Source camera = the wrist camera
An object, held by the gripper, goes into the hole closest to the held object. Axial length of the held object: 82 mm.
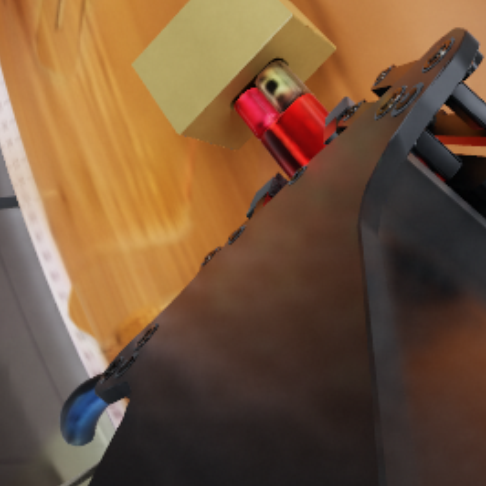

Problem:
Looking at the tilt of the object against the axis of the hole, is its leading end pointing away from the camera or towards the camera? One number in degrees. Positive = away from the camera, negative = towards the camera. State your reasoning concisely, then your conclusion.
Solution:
If it were straight, the object would be seen about 60° from end-on
It's seen about 53° from end-on
Its rear end leans 60 - 53 = 7° towards the camera, so its leading end points away from the camera
Answer: 7
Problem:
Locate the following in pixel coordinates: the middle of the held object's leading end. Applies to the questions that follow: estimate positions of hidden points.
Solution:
(259, 85)
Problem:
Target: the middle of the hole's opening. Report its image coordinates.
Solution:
(259, 86)
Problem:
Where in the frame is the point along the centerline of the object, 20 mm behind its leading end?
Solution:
(294, 127)
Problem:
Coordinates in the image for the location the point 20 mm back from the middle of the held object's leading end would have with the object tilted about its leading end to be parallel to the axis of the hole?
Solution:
(297, 130)
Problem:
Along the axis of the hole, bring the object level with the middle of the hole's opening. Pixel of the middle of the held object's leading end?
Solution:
(257, 83)
